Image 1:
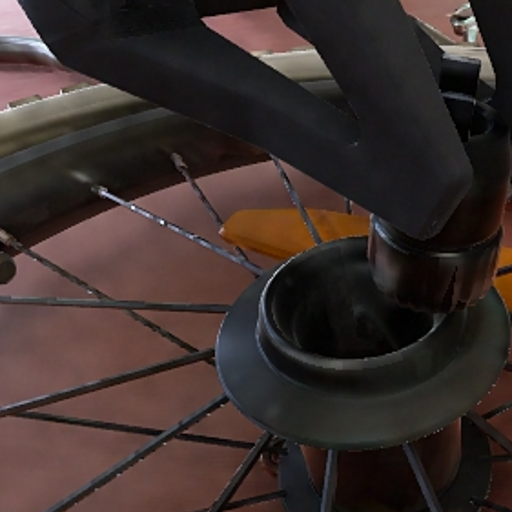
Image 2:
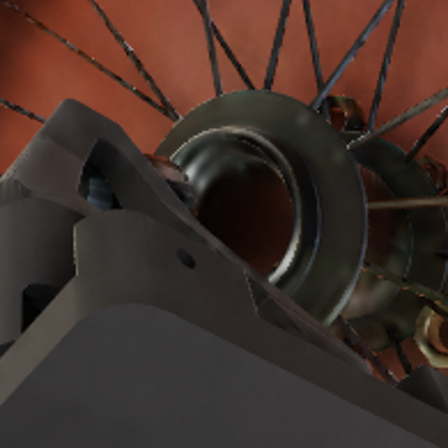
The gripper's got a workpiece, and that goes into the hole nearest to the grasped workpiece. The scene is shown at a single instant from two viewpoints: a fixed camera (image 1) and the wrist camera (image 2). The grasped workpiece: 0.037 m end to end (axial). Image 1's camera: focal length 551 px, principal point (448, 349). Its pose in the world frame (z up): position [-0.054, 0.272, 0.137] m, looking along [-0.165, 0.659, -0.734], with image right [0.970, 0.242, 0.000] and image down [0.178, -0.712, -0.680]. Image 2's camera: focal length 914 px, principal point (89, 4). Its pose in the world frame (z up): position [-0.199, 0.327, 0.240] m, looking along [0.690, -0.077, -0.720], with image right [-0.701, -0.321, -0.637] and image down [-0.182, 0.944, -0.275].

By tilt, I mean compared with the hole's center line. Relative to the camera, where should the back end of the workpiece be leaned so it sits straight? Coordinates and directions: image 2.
Toward the camera
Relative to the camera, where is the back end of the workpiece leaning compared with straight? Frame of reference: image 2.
Away from the camera
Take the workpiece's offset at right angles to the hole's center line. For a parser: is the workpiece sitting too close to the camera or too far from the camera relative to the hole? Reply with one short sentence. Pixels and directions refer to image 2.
It is too far from the camera.
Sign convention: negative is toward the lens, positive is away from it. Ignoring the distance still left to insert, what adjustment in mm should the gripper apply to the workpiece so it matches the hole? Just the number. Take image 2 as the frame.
-13.4
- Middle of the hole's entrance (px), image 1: (360, 291)
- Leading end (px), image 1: (430, 276)
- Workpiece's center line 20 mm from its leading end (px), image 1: (443, 182)
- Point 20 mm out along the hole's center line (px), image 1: (346, 199)
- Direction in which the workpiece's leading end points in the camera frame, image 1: [-0.13, 0.67, 0.73]
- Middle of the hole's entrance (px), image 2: (219, 214)
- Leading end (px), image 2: (161, 211)
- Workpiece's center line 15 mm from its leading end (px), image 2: (113, 202)
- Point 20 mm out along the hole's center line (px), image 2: (166, 203)
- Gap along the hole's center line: 2.9 mm
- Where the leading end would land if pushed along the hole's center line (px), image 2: (168, 212)
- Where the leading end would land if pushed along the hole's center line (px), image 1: (430, 288)
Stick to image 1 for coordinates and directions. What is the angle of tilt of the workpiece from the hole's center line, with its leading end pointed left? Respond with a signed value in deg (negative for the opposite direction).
+7
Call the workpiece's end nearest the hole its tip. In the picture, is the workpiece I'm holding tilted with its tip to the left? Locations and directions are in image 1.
Yes
